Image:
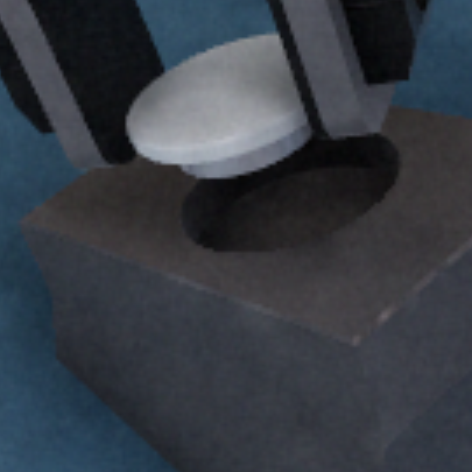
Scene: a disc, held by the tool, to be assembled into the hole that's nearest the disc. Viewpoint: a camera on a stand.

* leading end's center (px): (246, 139)
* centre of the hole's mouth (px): (286, 187)
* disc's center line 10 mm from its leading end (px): (224, 74)
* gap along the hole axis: 9.7 mm
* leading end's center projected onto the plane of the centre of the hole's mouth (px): (267, 198)
